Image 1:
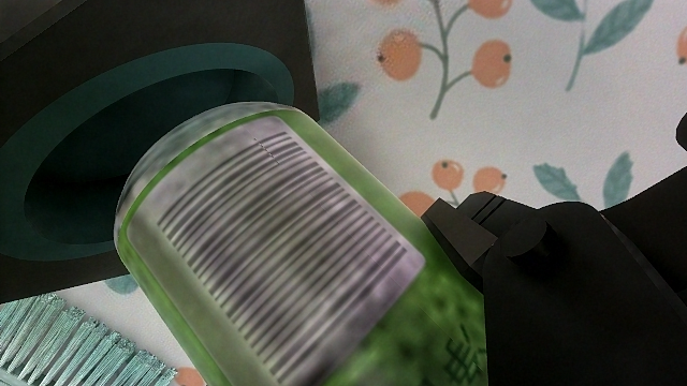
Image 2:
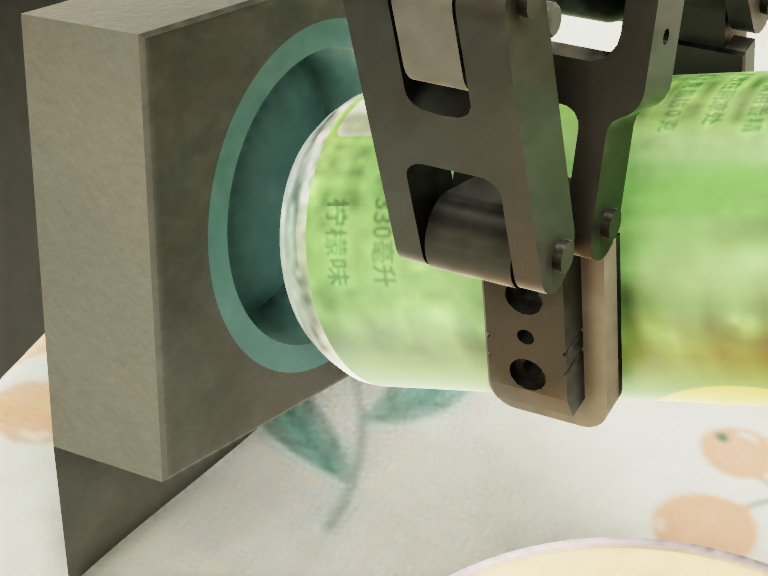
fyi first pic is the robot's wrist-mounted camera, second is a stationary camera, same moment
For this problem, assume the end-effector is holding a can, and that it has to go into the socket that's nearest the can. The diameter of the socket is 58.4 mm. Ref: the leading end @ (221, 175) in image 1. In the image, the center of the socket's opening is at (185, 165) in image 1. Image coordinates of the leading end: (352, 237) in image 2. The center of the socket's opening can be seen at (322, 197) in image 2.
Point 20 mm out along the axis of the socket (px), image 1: (237, 225)
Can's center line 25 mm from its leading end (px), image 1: (278, 240)
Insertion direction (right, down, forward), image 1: [-0.66, -0.75, 0.07]
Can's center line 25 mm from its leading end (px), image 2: (462, 237)
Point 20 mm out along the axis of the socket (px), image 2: (408, 216)
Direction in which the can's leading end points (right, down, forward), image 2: [-0.83, -0.02, 0.56]
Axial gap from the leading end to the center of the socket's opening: 4.6 mm
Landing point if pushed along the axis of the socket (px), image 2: (333, 233)
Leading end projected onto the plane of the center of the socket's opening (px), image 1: (210, 163)

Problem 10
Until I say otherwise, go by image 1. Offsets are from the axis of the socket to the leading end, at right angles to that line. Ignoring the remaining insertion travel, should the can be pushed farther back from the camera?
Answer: No.

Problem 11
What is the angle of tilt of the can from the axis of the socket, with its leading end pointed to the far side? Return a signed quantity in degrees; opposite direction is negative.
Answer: +11

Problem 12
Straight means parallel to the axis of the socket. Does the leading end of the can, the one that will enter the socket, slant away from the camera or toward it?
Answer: away

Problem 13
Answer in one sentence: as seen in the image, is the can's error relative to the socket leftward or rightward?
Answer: Its error is rightward.
